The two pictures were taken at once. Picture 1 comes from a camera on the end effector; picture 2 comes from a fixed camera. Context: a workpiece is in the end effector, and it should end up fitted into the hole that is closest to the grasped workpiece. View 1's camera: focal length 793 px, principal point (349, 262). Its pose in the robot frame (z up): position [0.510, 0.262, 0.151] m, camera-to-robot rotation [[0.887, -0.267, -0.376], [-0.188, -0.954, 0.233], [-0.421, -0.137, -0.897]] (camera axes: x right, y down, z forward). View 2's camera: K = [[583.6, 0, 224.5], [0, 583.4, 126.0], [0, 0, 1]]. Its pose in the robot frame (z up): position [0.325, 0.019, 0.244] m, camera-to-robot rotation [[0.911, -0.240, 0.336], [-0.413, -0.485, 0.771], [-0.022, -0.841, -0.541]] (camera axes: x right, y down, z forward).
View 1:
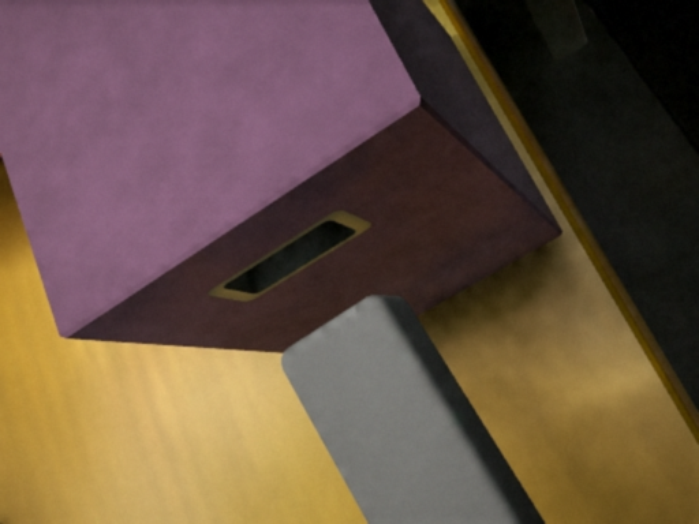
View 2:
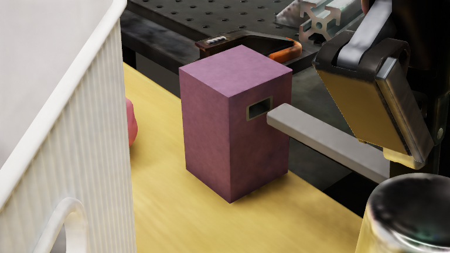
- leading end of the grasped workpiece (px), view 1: (334, 321)
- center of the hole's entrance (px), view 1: (290, 259)
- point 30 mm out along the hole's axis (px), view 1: (387, 478)
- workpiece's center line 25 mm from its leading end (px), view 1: (441, 505)
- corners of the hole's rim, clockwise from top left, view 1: (220, 287), (328, 218), (358, 231), (256, 294)
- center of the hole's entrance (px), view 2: (259, 108)
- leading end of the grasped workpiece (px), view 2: (274, 112)
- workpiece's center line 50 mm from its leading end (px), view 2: (343, 148)
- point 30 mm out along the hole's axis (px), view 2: (294, 128)
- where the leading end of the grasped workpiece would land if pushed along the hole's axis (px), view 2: (262, 105)
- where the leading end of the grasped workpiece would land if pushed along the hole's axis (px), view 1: (302, 248)
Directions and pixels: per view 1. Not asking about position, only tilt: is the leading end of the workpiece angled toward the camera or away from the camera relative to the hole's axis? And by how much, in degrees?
0°
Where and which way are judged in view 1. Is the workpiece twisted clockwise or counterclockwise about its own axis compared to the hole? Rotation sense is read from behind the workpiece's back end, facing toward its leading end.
counterclockwise
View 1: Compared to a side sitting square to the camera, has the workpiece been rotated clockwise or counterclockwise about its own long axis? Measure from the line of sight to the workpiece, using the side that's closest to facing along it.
counterclockwise
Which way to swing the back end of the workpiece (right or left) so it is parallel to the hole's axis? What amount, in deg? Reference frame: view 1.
left, 6°
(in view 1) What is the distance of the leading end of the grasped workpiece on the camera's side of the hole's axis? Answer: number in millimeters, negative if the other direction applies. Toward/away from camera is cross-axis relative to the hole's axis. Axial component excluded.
2
